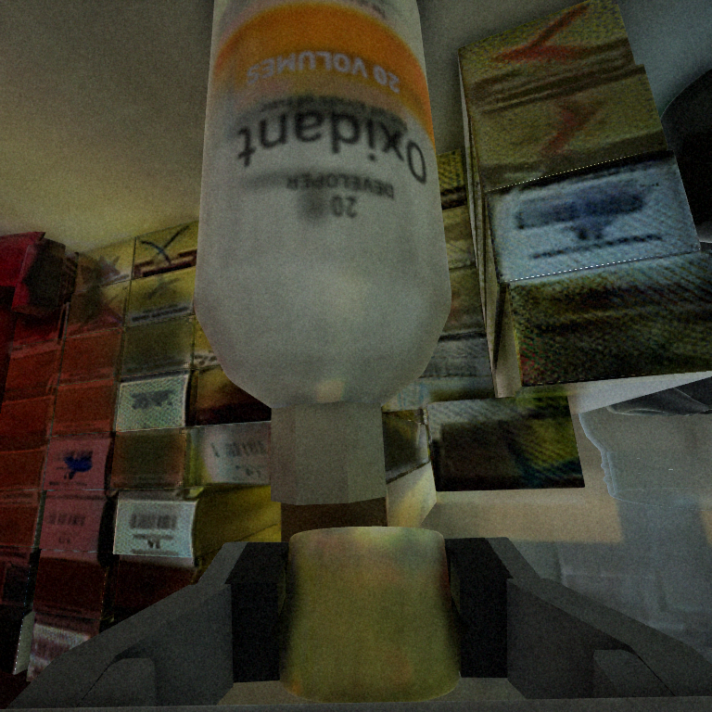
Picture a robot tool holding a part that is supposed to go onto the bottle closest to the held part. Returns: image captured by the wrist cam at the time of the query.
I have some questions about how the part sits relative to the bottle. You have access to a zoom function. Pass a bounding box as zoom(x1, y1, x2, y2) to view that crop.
zoom(170, 362, 520, 712)
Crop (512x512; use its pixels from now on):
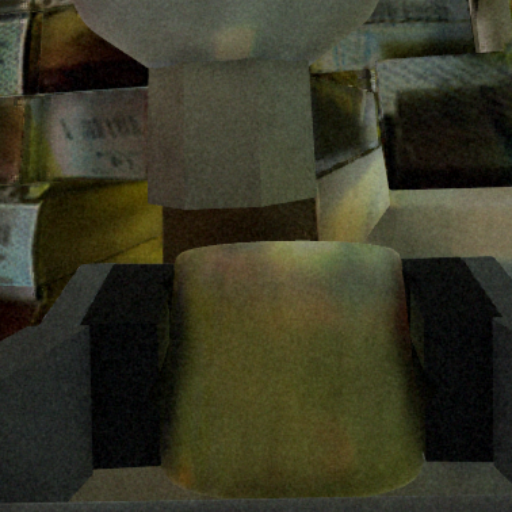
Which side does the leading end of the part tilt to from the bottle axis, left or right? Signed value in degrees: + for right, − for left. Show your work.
Leading end at (287, 253)
20 mm back along its center line: (290, 419)
If it were straight, that would be at (294, 404)
The difference has a component of 6.0 px left
At about 7.22 px/mm, that's 6.0 / 7.22 = 0.8 mm
Its back end leans asin(0.8 / 20) = 2° that way, so its leading end points right
=> 2
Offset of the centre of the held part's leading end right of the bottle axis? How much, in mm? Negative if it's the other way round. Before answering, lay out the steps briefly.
Leading end at (287, 253), bottle at (236, 195)
Gap along the axis ≈ 8.1 mm
Pushed straight on, it lands at (284, 197)
Its miss has a component of 47.9 px right
Scale that way ≈ 6.25 px/mm
Offset = 47.9 / 6.25 = 7.7 mm
=> 7.7
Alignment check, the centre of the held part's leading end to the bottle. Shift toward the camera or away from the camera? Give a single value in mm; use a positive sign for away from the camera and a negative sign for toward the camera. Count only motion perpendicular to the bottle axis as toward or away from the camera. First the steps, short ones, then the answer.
Leading end at (287, 253), bottle at (236, 195)
Gap along the axis ≈ 8.1 mm
Pushed straight on, it lands at (284, 197)
Its miss has a component of 4.1 px toward the camera
Scale that way ≈ 0.84 px/mm
Offset = 4.1 / 0.84 = 4.9 mm
=> 4.9
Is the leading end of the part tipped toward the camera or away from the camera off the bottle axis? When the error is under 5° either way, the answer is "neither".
Away
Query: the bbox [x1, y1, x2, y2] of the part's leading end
[175, 239, 399, 263]
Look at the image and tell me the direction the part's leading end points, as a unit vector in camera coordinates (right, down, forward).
[-0.01, -0.85, 0.52]
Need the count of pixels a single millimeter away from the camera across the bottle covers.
0.8
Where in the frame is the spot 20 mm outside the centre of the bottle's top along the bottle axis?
(240, 331)
